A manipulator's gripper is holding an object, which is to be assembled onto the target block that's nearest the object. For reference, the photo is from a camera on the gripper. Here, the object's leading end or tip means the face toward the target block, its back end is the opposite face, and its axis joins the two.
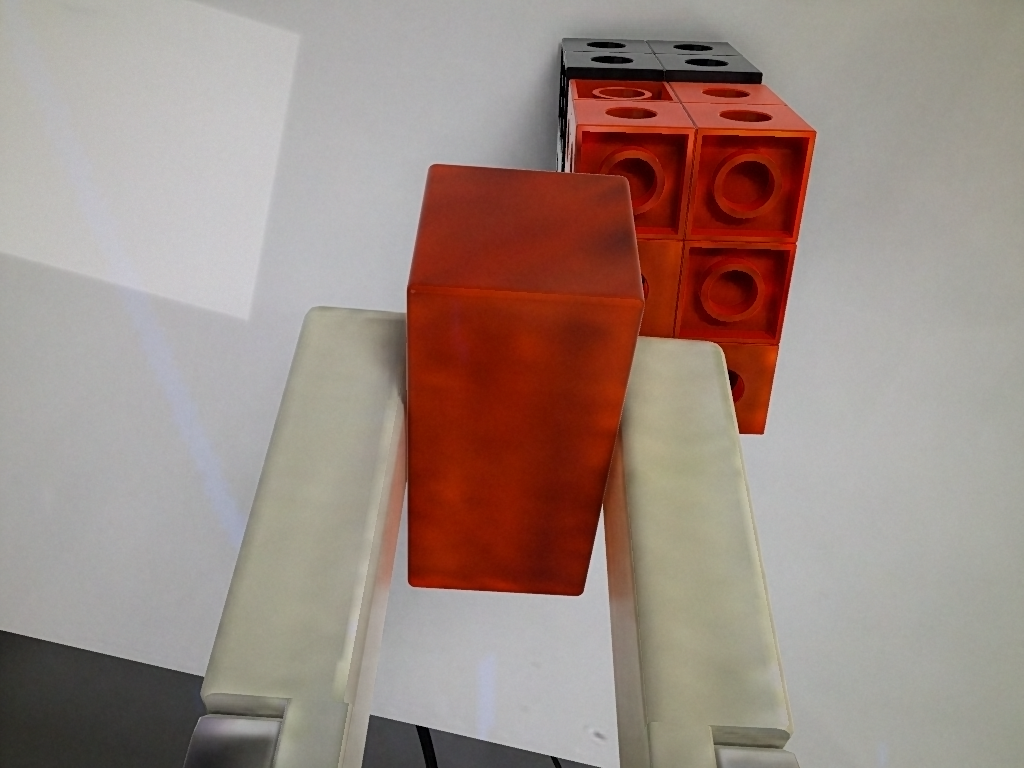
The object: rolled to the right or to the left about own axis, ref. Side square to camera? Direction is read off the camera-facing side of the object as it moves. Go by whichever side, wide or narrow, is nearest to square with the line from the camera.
Right
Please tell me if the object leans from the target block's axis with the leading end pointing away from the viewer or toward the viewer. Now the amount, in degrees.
Toward, 14°
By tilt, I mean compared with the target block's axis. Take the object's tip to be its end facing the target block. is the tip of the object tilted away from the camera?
no
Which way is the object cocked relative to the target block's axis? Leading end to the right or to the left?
Right
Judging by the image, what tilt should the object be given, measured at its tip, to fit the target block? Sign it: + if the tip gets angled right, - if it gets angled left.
-2°
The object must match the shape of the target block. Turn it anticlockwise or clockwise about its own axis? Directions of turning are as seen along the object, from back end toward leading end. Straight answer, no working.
Anticlockwise
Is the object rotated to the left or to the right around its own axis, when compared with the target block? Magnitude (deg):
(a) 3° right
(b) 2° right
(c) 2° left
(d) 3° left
a
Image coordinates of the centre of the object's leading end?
(513, 333)
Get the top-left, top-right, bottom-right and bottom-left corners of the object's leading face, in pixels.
(428, 159), (629, 175), (578, 465), (423, 455)
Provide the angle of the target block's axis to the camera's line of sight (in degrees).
24°
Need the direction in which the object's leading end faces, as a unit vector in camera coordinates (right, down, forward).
[0.02, -0.67, 0.74]
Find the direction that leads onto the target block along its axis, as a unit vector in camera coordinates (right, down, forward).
[0.03, -0.48, 0.88]
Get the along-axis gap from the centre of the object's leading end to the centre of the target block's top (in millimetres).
15.2 mm
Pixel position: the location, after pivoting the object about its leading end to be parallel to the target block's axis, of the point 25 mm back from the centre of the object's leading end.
(508, 411)
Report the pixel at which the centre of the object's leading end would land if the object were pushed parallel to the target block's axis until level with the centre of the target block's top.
(515, 296)
